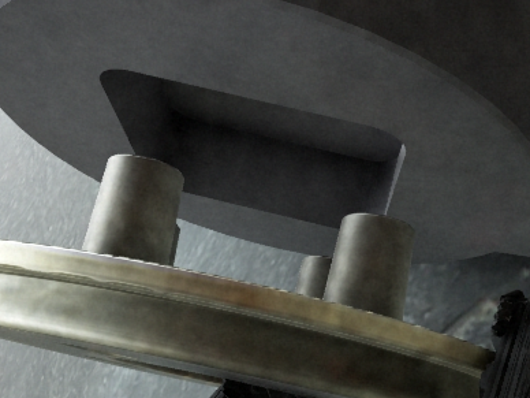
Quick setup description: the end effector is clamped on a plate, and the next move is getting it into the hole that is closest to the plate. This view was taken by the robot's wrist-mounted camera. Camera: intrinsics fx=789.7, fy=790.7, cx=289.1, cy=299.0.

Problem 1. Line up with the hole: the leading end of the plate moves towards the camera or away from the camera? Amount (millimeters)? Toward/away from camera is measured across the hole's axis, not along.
5.8 mm away

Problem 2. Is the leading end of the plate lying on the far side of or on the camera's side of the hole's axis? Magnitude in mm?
5.8 mm to the camera's side

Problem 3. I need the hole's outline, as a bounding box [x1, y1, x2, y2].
[90, 61, 411, 238]

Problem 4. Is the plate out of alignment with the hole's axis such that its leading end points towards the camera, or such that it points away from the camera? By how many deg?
4° towards

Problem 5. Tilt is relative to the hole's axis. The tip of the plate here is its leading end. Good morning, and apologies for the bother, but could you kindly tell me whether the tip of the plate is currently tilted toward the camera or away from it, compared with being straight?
Toward

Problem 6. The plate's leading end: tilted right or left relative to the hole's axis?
Left

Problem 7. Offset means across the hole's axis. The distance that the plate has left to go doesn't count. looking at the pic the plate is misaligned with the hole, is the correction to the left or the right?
to the left

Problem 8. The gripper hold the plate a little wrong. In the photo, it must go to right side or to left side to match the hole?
Left side

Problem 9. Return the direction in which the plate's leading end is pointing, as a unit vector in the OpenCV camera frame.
[0.20, -0.97, 0.15]

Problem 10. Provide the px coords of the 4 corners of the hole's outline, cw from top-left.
(90, 61), (411, 135), (378, 238), (150, 183)

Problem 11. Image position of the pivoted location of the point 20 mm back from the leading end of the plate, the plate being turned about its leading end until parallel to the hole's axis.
(223, 324)

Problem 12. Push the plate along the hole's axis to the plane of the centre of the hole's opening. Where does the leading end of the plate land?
(270, 156)

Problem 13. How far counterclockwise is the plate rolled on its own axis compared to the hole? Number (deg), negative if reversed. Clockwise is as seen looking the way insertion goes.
-11

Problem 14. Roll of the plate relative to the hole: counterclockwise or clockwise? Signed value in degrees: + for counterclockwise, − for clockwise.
-11

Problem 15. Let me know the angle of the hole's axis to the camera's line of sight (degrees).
69

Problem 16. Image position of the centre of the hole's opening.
(256, 164)

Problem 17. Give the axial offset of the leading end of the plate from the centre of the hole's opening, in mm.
13.4

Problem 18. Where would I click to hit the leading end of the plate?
(252, 221)

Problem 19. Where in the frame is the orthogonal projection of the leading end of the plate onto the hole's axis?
(239, 227)

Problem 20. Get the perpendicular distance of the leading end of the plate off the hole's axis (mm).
6.2

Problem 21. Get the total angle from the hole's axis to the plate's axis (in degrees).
5
